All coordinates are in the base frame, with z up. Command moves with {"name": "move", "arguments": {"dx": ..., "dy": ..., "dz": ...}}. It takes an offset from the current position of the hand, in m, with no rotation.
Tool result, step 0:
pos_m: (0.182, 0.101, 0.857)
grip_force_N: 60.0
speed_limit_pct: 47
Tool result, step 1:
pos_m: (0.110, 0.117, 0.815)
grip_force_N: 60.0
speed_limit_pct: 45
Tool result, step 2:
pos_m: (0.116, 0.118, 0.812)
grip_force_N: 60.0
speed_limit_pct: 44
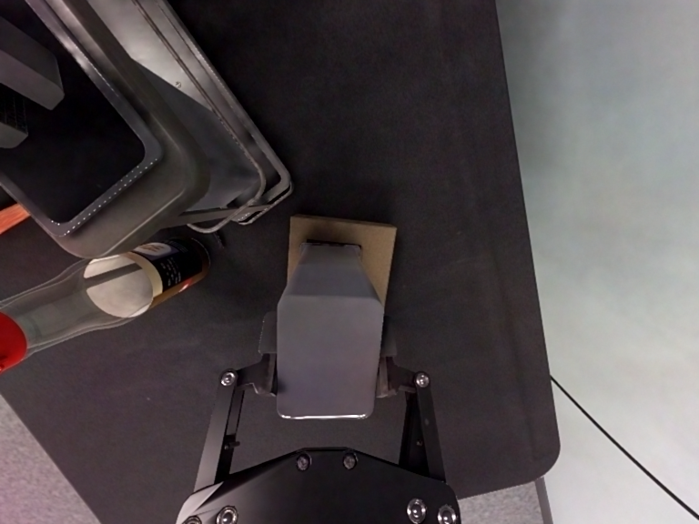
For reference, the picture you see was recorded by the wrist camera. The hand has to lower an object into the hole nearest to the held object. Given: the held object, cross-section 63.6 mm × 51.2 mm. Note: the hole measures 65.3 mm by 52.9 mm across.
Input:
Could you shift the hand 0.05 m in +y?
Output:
{"name": "move", "arguments": {"dx": 0.000, "dy": 0.050, "dz": 0.000}}
